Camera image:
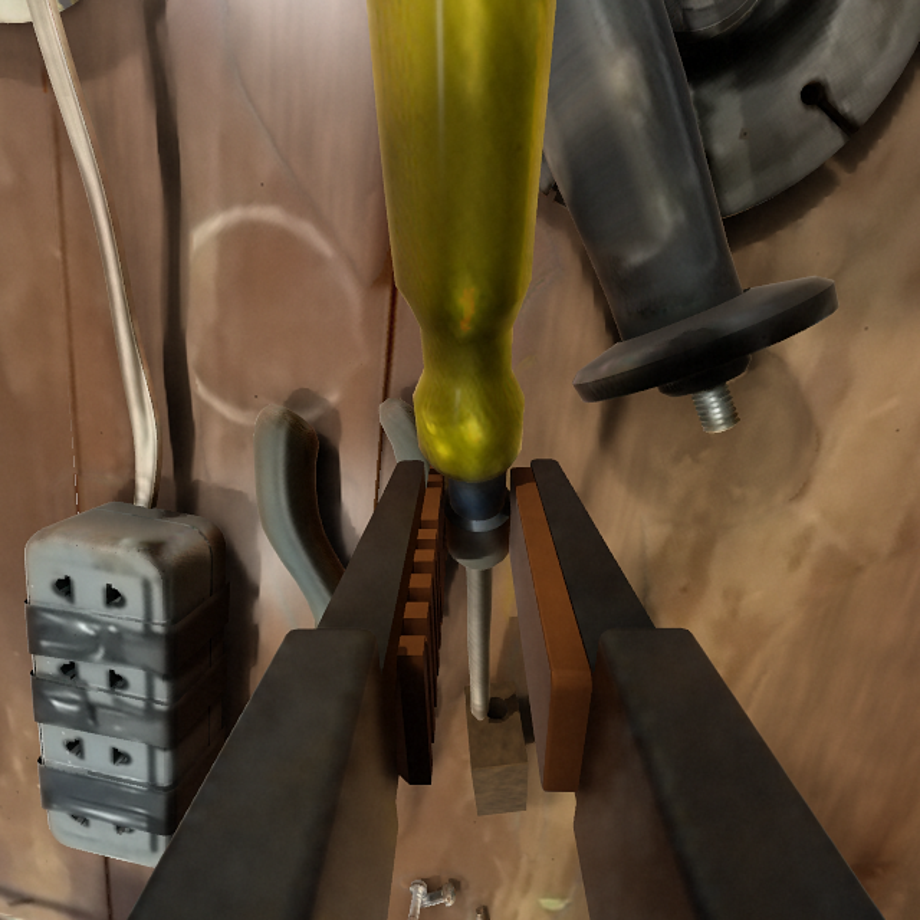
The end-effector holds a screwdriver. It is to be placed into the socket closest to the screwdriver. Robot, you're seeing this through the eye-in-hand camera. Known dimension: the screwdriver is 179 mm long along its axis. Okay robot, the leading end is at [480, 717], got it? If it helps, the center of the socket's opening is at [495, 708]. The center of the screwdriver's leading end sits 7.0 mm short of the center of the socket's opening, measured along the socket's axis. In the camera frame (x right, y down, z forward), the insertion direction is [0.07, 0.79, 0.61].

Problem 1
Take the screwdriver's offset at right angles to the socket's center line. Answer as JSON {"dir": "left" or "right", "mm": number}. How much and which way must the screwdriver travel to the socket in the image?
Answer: {"dir": "right", "mm": 4.4}
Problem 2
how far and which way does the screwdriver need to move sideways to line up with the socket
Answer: 4.4 mm right
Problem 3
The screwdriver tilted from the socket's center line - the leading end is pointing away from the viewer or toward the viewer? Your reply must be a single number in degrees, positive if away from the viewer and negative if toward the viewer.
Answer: 3
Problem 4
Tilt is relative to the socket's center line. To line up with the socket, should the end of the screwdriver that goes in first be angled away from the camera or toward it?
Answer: toward
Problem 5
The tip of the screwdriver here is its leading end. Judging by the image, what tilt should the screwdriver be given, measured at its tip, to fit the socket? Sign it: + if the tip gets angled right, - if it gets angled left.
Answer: 3°
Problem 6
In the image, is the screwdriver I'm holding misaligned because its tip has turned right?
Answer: No
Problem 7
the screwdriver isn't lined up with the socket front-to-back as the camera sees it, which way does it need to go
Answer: back, away from the camera
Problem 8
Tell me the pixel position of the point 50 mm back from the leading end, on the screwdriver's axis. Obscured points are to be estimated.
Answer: [482, 616]
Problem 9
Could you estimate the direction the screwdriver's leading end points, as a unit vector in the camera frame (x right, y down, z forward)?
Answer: [0.02, 0.76, 0.65]
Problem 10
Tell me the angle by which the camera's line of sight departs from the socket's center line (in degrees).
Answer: 24°
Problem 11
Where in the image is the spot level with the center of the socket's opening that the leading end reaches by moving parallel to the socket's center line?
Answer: [481, 728]
